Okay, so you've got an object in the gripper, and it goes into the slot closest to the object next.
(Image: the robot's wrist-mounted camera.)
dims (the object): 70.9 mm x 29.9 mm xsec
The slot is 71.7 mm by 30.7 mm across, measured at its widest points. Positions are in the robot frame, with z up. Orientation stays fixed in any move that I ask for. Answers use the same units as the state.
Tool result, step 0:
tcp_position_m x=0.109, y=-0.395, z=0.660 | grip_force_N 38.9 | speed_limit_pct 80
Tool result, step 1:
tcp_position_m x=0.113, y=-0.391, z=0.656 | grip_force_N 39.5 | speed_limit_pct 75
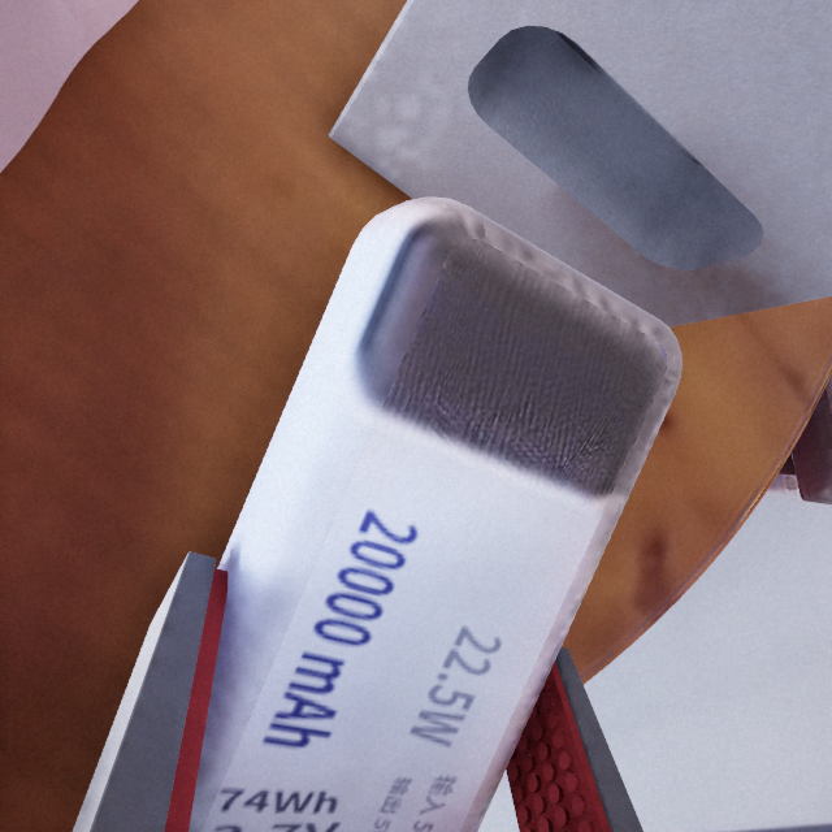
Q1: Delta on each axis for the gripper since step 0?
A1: x=0.004, y=0.004, z=-0.004
